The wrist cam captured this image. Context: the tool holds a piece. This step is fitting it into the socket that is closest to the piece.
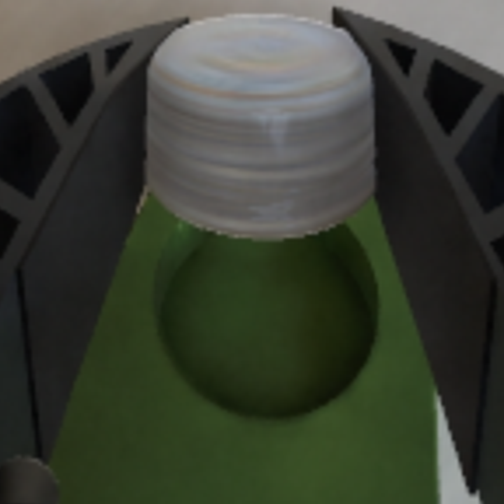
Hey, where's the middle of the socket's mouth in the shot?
(264, 282)
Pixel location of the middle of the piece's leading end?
(260, 160)
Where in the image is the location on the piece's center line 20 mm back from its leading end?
(258, 51)
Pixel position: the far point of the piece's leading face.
(259, 106)
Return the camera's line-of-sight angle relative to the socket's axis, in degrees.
33 degrees
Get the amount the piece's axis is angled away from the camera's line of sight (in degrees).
59 degrees
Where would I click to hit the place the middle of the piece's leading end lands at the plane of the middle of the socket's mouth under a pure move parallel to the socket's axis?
(262, 285)
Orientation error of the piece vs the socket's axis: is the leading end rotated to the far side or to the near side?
Near side
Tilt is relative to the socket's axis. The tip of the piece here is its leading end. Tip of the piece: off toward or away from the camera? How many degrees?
Toward, 17°
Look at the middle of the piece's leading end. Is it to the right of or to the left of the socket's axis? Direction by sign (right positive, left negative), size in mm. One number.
-0.5
